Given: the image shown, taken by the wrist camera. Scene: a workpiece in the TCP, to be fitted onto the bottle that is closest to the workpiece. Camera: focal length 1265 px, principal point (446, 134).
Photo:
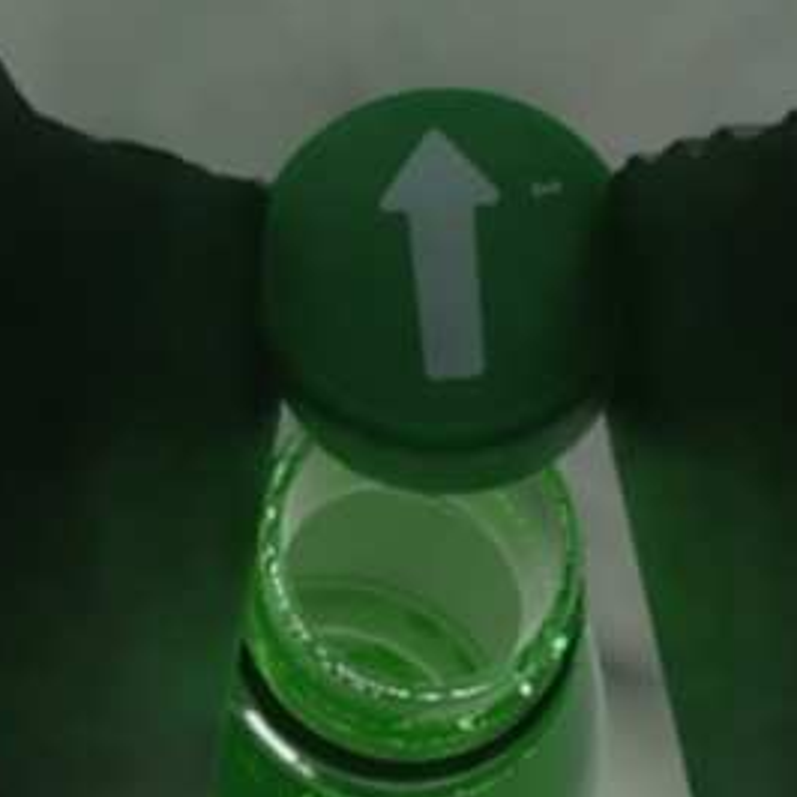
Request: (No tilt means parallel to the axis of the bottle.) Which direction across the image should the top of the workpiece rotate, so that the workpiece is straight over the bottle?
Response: Right
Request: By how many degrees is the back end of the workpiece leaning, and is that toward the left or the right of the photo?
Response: 6°, toward the left.
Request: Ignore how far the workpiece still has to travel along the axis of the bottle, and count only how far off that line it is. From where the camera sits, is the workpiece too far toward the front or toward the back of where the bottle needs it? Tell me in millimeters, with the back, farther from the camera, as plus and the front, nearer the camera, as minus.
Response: +17 mm
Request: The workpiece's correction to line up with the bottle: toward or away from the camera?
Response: Toward
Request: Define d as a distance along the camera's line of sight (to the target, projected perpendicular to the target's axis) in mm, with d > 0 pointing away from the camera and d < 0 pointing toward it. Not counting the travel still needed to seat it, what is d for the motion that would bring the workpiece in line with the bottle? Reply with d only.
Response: -17
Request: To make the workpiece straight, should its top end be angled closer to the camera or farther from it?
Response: It should be angled farther from the camera.
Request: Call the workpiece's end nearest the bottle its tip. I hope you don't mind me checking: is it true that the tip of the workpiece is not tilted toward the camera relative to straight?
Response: Yes
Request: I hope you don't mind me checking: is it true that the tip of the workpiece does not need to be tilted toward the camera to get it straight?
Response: No
